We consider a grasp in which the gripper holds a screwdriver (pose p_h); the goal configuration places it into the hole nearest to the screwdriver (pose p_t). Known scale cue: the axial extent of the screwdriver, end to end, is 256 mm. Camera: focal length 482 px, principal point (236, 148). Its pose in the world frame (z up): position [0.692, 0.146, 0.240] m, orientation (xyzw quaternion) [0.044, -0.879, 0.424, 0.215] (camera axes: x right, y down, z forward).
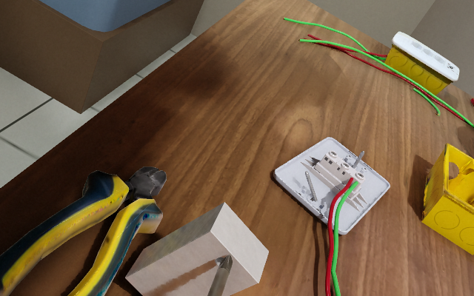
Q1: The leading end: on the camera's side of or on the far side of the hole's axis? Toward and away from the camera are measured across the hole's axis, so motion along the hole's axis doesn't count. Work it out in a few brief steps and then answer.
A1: Leading end at (229, 255), hole at (221, 262)
Gap along the axis ≈ 1.0 mm
Pushed straight in, it lands at (230, 253)
Its miss has a component of 11.4 px towards the camera
Scale that way ≈ 1.45 px/mm
Offset = 11.4 / 1.45 = 7.9 mm
Answer: camera's side
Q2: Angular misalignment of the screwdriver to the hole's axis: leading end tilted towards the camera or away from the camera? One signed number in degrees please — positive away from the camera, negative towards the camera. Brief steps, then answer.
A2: If it were straight, the screwdriver would be seen about 45° from end-on
It's seen about 35° from end-on
Its back end leans 45 - 35 = 10° towards the camera, so its leading end points away from the camera
Answer: 10
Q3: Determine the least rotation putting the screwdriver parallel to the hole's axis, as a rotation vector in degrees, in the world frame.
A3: [-9, 4, 0]
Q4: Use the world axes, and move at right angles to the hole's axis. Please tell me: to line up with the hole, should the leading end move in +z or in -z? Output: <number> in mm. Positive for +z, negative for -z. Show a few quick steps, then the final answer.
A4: Move right ≈ -2.2 mm, along [-0.91, 0.40, 0.14]
Move away from the camera ≈ 7.9 mm, along [-0.12, 0.05, -0.99]
z: -2.2 × 0.14 + 7.9 × -0.99 = -8.1 mm
Answer: -8.1
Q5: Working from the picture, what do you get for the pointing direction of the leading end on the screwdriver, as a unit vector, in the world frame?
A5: [-0.40, -0.90, -0.17]
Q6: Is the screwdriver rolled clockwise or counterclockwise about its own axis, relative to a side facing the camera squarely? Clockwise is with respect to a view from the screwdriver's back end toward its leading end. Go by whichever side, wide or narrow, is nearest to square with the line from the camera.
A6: clockwise
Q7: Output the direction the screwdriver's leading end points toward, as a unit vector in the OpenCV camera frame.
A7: [0.19, -0.35, 0.92]
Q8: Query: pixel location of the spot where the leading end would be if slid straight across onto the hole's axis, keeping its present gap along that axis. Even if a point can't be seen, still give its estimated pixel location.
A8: (220, 263)
